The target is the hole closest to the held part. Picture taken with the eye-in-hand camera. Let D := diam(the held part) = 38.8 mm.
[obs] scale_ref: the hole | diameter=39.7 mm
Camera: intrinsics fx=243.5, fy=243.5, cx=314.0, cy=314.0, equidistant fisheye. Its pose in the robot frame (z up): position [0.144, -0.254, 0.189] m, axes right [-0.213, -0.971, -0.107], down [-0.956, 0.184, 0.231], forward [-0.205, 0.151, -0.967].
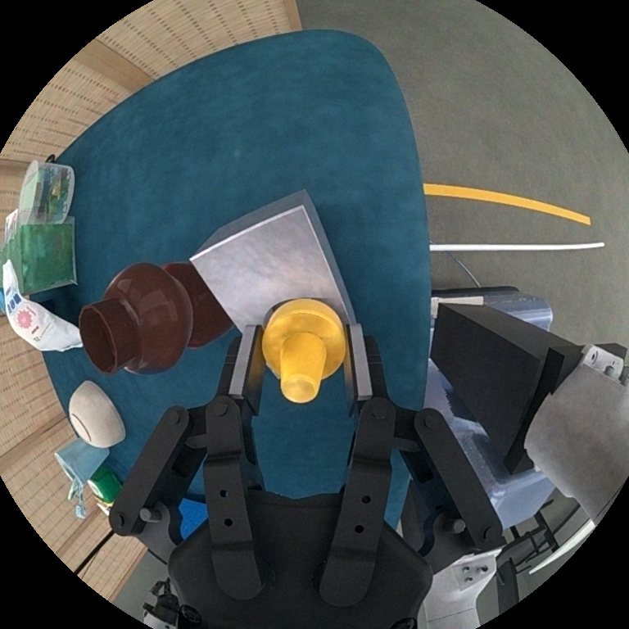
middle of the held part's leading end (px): (305, 333)
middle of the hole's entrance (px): (298, 328)
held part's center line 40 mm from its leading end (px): (300, 382)
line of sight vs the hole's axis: 41°
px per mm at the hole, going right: 1.8
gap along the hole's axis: 8.0 mm
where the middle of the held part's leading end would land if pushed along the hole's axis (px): (305, 323)
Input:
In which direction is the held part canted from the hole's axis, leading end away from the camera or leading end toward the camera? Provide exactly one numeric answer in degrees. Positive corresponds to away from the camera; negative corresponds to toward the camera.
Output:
15
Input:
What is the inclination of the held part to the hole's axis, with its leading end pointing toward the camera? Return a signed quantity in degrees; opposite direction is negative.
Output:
-15
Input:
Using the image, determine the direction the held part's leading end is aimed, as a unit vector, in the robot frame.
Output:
[0.18, 0.06, -0.98]
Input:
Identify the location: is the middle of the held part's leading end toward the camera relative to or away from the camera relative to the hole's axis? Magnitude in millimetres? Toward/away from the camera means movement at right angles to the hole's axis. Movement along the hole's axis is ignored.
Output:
toward, 3.9 mm
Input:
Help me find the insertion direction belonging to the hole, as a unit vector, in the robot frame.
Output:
[0.43, 0.02, -0.90]
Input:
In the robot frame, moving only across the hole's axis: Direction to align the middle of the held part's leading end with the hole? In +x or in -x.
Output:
-x
